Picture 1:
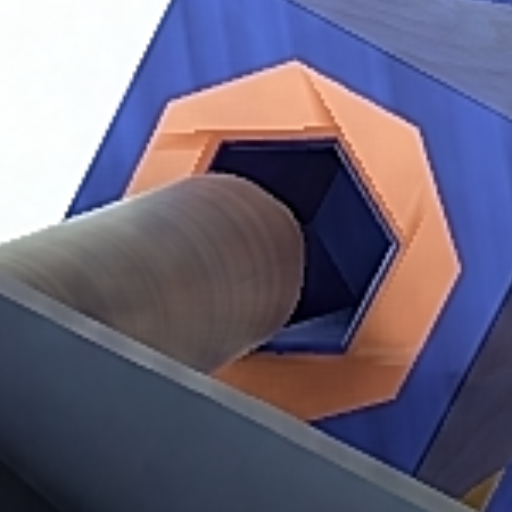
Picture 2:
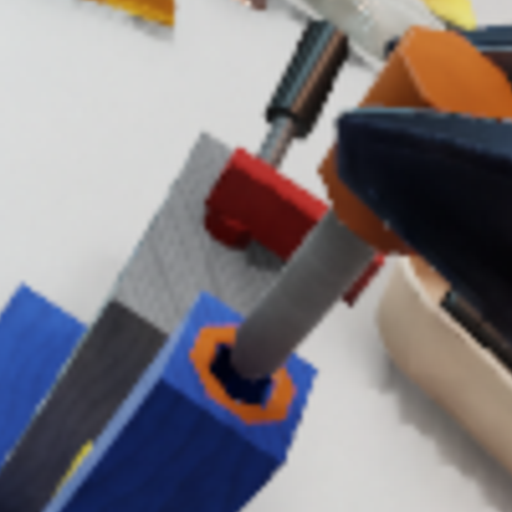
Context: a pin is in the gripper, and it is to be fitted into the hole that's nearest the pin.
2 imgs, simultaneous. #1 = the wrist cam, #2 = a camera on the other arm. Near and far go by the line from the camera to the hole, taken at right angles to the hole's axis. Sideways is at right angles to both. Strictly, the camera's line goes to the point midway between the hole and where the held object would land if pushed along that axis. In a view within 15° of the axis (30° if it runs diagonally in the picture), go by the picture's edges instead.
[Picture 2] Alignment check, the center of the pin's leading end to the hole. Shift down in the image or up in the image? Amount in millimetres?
down, 1 mm
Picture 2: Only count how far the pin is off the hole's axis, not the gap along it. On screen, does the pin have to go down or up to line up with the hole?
Down
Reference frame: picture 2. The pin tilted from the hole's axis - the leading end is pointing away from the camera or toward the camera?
away
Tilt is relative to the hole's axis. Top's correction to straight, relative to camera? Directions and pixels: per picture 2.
6.4° away from the camera.
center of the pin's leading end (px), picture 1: [252, 247]
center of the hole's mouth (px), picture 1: [279, 245]
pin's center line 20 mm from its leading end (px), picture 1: [98, 317]
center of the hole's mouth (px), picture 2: [243, 372]
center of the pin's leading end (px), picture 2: [245, 363]
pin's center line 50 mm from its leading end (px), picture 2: [395, 176]
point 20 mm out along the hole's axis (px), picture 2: [300, 297]
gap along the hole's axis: 2 mm
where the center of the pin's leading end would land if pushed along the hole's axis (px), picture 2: [239, 371]
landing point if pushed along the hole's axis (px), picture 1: [266, 244]
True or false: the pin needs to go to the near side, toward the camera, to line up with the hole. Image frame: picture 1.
True
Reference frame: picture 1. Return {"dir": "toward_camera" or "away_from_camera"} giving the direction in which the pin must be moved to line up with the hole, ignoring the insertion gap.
{"dir": "toward_camera"}
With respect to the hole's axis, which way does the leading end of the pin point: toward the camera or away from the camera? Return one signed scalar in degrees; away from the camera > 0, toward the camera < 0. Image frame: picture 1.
-3.6
